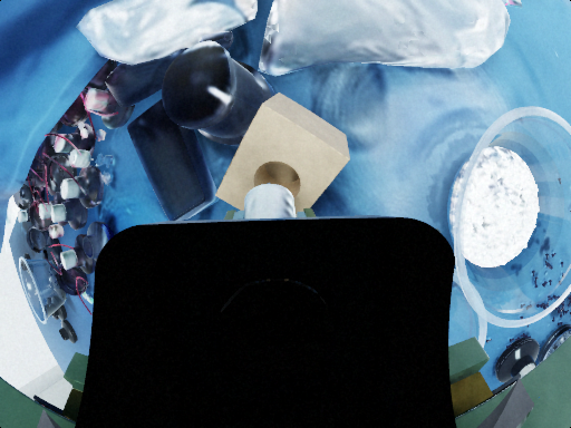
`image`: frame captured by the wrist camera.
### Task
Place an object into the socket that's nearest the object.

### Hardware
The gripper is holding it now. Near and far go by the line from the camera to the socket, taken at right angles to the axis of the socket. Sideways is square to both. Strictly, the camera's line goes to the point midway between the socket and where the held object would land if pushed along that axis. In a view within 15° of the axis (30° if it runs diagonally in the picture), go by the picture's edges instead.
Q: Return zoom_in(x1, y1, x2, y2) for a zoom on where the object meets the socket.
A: zoom_in(190, 110, 310, 230)
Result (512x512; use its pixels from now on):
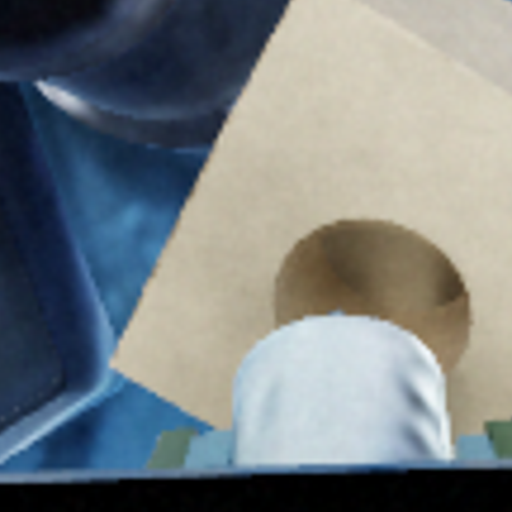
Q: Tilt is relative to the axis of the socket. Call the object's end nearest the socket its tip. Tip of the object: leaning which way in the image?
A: Left
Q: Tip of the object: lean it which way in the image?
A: Right
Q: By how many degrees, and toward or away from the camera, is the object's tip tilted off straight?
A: 6.0 degrees, toward the camera.
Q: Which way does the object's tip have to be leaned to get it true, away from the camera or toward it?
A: Away
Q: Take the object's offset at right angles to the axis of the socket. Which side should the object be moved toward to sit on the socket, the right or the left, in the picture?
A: right
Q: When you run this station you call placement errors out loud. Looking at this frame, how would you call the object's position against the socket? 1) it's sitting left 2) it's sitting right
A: 1
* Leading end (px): (336, 314)
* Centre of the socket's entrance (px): (370, 312)
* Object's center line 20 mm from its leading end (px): (340, 434)
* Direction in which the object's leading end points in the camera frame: [-0.07, -0.74, 0.67]
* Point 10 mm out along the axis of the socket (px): (353, 353)
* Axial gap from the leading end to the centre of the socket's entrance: 2 mm
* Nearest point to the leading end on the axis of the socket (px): (368, 318)
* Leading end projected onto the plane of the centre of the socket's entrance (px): (338, 308)
